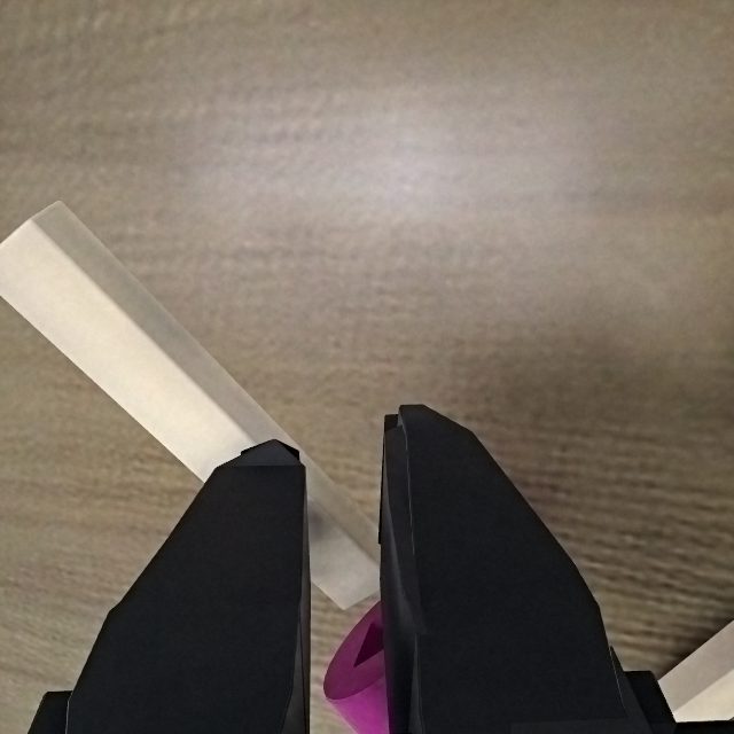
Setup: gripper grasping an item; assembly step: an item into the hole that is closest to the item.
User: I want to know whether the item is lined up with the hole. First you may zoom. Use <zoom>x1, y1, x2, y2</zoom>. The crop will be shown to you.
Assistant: <zoom>280, 454, 560, 734</zoom>
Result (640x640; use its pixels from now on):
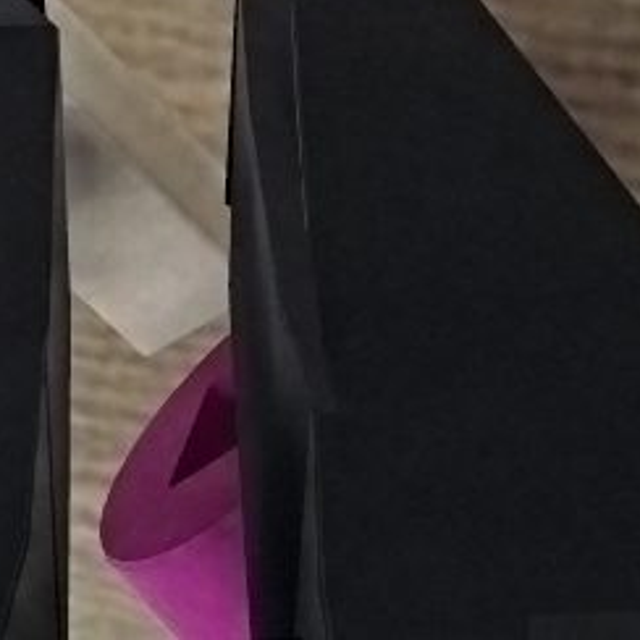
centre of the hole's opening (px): (249, 394)
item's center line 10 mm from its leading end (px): (111, 187)
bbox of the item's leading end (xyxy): [143, 191, 263, 363]
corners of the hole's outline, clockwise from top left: (209, 382), (328, 304), (295, 409), (165, 492)
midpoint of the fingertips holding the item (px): (146, 106)
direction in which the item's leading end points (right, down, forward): [0.59, 0.70, 0.39]
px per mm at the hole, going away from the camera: 4.8
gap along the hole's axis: 8.4 mm
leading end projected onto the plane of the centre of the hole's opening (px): (279, 363)
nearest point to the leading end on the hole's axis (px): (170, 304)

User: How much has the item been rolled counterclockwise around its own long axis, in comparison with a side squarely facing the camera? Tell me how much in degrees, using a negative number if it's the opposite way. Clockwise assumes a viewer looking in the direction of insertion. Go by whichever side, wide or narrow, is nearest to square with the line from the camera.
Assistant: -29

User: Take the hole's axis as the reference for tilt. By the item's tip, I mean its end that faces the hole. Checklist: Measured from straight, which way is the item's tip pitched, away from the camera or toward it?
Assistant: The tip is pitched 21° away from the camera.

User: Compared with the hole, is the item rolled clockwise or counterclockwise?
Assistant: counterclockwise
